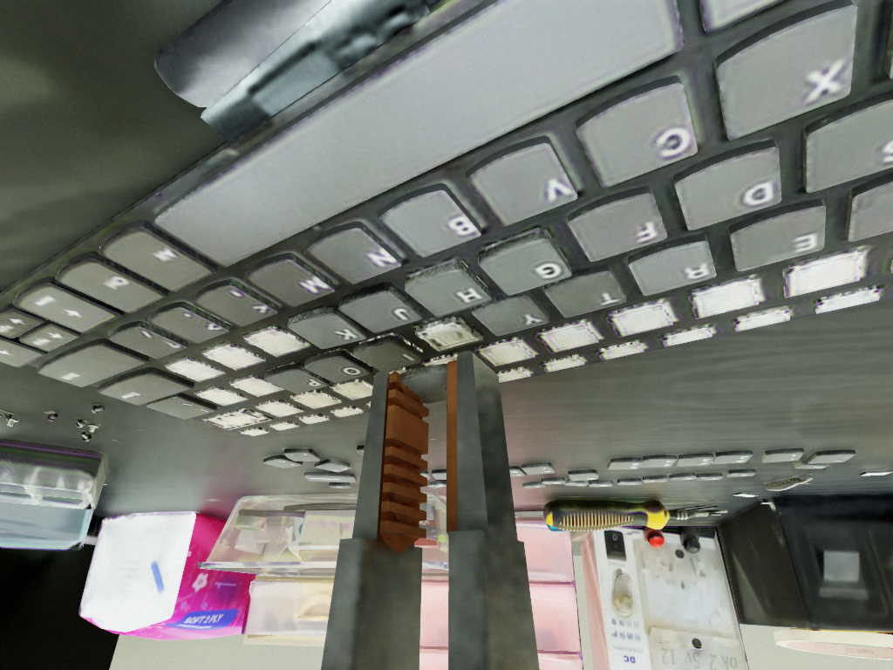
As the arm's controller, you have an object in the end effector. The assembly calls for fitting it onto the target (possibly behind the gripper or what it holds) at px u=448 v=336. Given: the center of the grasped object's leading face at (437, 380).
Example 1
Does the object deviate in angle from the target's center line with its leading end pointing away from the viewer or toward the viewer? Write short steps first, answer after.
If it were straight, the object would be seen about 66° from end-on
It's seen about 63° from end-on
Its back end leans 66 - 63 = 3° toward the viewer, so its leading end points away from the viewer
=> Away

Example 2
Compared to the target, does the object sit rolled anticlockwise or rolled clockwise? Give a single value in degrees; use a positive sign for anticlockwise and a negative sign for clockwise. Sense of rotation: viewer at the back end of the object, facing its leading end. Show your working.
Across its leading end, its midline runs from (411, 385) to (465, 374)
Matched to the target, that would run from (413, 386) to (463, 373)
So it's rolled about 5° clockwise
=> -5

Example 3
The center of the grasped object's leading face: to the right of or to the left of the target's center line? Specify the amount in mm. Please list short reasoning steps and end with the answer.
Leading end at (437, 380), target at (448, 336)
Gap along the axis ≈ 12.8 mm
Pushed straight on, it lands at (439, 336)
Its miss has a component of 8.9 px to the left
Scale that way ≈ 3.76 px/mm
Offset = 8.9 / 3.76 = 2.4 mm
=> Left, 2.4 mm

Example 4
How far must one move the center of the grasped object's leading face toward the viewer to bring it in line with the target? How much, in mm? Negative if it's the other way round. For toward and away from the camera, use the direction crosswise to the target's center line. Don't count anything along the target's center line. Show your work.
Leading end at (437, 380), target at (448, 336)
Gap along the axis ≈ 12.8 mm
Pushed straight on, it lands at (439, 336)
Its miss has a component of 0.5 px toward the viewer
Scale that way ≈ 1.8 px/mm
Offset = 0.5 / 1.8 = 0.3 mm
=> -0.3

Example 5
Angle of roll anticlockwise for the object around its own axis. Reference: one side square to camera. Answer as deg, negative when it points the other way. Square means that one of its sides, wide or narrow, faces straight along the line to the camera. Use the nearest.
30

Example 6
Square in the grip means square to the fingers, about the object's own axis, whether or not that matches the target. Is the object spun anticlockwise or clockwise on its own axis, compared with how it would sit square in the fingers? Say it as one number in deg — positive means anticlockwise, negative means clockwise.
-1

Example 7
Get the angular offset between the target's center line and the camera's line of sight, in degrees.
61 deg

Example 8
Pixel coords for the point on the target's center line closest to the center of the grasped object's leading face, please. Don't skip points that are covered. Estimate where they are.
(447, 381)
